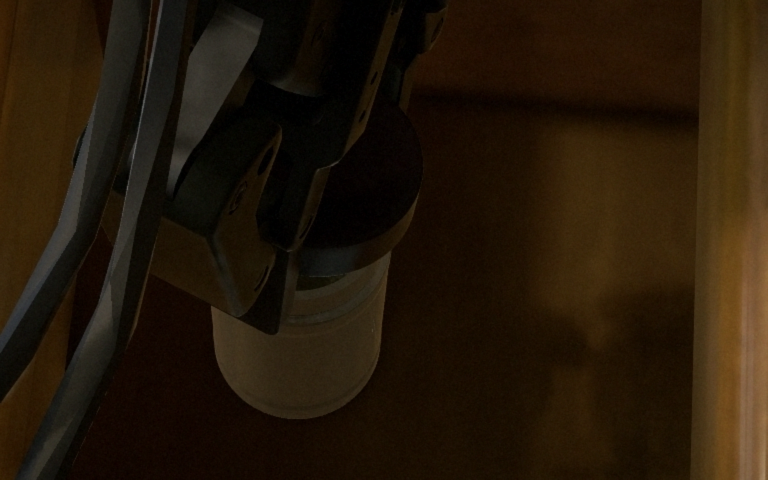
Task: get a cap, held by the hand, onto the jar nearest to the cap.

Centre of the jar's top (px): [297, 216]
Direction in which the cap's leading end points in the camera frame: [-0.14, 0.52, 0.84]
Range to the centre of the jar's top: 46.9 cm
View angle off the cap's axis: 34 degrees
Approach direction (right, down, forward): [-0.03, 0.35, 0.94]
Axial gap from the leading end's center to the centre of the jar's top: 17.4 mm
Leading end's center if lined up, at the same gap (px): [296, 185]
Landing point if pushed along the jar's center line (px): [311, 216]

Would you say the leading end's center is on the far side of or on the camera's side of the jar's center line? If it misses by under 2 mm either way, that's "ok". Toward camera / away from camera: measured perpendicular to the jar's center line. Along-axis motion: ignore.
ok

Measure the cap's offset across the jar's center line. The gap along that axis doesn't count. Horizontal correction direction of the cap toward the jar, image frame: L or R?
L

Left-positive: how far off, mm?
-3.0 mm

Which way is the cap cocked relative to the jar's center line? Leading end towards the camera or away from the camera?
Towards

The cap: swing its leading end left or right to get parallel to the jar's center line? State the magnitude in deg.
Right, 7 degrees
